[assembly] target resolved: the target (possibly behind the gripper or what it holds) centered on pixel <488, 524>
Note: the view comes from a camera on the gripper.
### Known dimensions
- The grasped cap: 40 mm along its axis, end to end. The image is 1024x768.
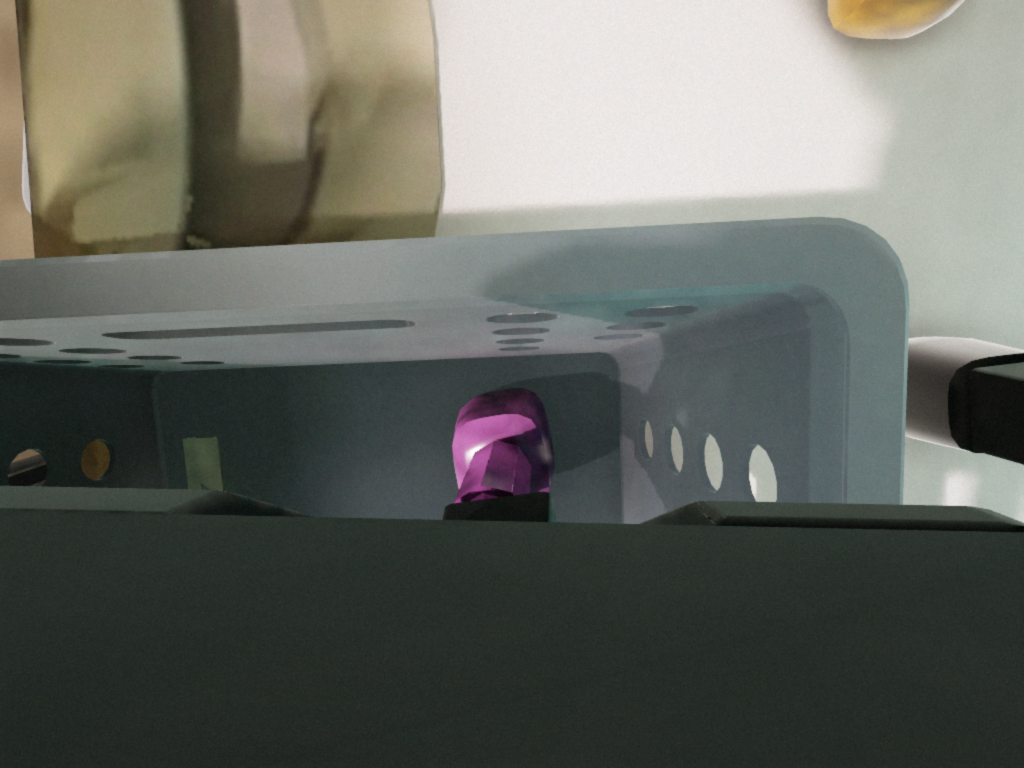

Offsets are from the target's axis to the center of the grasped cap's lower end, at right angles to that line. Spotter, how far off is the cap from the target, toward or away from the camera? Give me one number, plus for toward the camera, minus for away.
-2.2 mm
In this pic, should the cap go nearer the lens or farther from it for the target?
Nearer
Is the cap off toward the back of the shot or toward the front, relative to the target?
Toward the back
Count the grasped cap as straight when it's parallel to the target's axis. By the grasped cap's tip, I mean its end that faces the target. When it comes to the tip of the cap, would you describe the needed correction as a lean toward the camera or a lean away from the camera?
Away
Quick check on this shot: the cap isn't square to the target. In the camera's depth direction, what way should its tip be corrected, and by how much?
Away from the camera, 9°
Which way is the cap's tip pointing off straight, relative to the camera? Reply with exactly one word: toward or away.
toward
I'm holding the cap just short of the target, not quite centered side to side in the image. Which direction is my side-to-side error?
Rightward.
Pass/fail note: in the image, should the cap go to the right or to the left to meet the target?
To the left
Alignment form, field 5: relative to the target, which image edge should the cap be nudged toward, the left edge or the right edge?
Left edge
